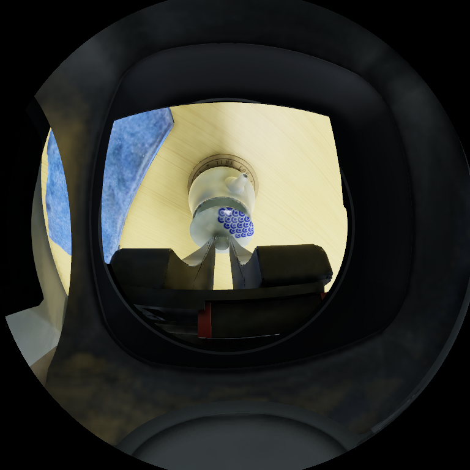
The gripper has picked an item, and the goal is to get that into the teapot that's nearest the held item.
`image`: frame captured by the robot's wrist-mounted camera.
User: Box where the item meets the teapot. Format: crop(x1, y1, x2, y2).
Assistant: crop(170, 170, 270, 270)
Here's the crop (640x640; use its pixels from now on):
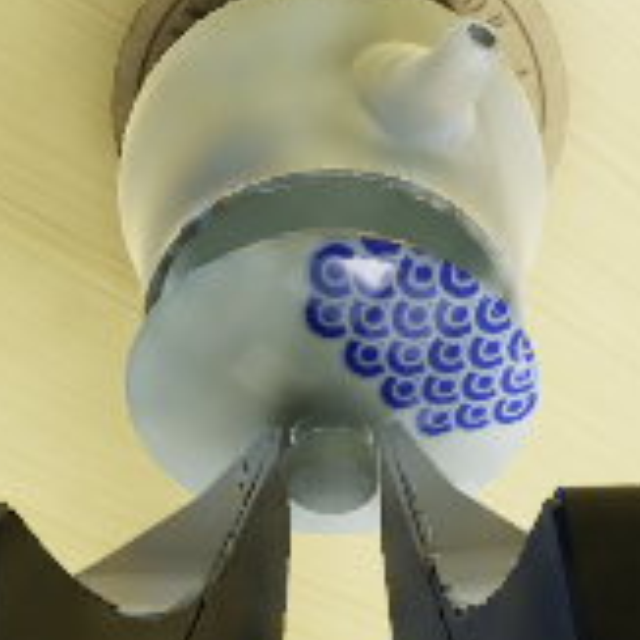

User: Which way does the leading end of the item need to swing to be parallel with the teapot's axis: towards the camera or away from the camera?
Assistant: away
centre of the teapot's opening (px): (332, 340)
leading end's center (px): (332, 355)
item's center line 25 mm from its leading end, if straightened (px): (333, 462)

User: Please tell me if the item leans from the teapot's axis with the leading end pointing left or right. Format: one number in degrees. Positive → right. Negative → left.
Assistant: 1
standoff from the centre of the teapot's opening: 4 mm
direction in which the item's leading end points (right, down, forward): [-0.05, -0.72, 0.69]
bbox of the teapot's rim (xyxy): [155, 182, 509, 469]
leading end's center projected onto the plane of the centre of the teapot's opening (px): (332, 341)
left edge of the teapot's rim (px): (154, 343)
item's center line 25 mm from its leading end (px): (331, 473)

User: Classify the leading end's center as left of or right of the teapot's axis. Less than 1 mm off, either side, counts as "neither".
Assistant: neither
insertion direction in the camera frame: [-0.07, -0.65, 0.75]
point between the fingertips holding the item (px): (329, 415)
